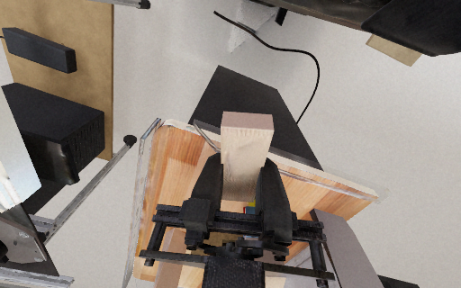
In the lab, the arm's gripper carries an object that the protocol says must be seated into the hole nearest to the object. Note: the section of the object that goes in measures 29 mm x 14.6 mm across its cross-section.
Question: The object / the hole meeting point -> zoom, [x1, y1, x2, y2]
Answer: [130, 50, 350, 270]
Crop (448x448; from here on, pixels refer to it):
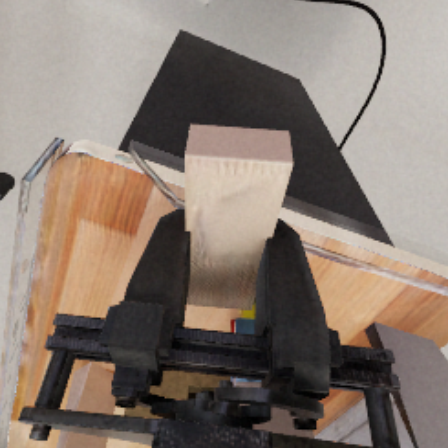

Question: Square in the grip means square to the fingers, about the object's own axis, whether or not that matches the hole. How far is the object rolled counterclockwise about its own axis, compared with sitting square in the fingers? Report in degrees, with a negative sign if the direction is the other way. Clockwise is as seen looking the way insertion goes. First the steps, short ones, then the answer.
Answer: Across its leading end, its midline runs from (188, 291) to (251, 296)
Square in the fingers, that would run from (188, 290) to (251, 296)
So it's rolled about 1° counterclockwise
Answer: 1

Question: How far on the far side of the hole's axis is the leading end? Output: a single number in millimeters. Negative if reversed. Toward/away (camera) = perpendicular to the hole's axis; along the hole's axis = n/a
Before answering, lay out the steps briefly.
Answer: Leading end at (219, 293), hole at (213, 403)
Gap along the axis ≈ 90.8 mm
Pushed straight in, it lands at (213, 364)
Its miss has a component of 38.2 px to the far side
Scale that way ≈ 1.75 px/mm
Offset = 38.2 / 1.75 = 21.8 mm
Answer: 21.8

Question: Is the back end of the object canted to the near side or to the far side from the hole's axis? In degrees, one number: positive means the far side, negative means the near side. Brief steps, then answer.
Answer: If it were straight, the object would be seen about 29° from end-on
It's seen about 27° from end-on
Its back end leans 29 - 27 = 2° to the near side, so its leading end points to the far side
Answer: -2
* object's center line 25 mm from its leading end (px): (223, 264)
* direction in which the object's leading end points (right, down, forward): [-0.02, 0.68, 0.73]
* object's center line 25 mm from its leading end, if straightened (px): (222, 263)
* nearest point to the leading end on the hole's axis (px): (219, 341)
